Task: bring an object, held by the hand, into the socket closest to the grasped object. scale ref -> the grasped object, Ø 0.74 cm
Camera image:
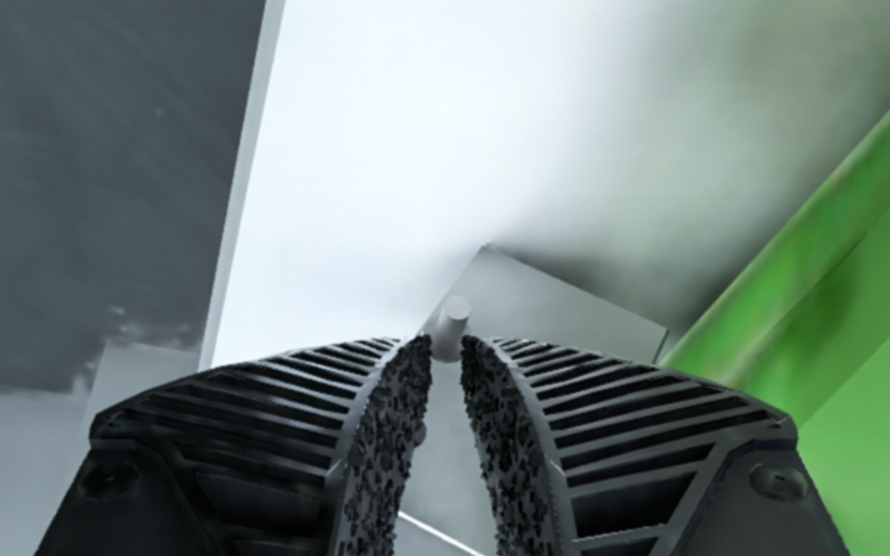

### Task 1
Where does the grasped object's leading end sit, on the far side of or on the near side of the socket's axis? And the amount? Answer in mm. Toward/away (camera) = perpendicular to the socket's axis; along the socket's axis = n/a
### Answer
2.2 mm to the near side
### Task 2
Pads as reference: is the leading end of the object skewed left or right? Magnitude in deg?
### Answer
8° left
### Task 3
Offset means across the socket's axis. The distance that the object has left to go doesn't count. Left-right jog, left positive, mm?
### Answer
3.8 mm
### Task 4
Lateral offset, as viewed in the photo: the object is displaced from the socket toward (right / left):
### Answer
Right
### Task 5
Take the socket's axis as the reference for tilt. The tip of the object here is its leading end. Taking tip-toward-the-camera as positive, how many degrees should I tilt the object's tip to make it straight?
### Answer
14 degrees
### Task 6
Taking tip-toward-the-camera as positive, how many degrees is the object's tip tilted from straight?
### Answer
-14 degrees
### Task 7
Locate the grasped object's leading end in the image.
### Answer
[445, 343]
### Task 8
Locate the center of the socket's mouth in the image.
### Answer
[402, 429]
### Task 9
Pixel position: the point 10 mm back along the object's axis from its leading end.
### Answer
[456, 310]
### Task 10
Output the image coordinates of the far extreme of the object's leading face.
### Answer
[450, 321]
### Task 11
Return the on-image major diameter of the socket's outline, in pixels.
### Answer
50
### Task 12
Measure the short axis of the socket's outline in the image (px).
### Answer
40
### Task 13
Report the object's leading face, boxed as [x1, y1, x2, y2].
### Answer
[421, 320, 470, 366]
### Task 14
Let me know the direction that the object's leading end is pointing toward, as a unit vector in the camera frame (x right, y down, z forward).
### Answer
[-0.17, 0.51, 0.85]
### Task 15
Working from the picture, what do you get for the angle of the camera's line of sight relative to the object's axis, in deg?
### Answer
28
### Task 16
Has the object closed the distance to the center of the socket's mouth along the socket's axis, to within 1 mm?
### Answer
no
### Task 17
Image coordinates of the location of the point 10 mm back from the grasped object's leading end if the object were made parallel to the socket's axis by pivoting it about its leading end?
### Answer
[456, 296]
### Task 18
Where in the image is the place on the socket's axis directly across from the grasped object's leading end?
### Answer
[422, 327]
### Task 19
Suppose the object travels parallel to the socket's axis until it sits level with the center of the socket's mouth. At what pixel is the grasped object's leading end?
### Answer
[422, 445]
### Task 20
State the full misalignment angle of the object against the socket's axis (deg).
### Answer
14
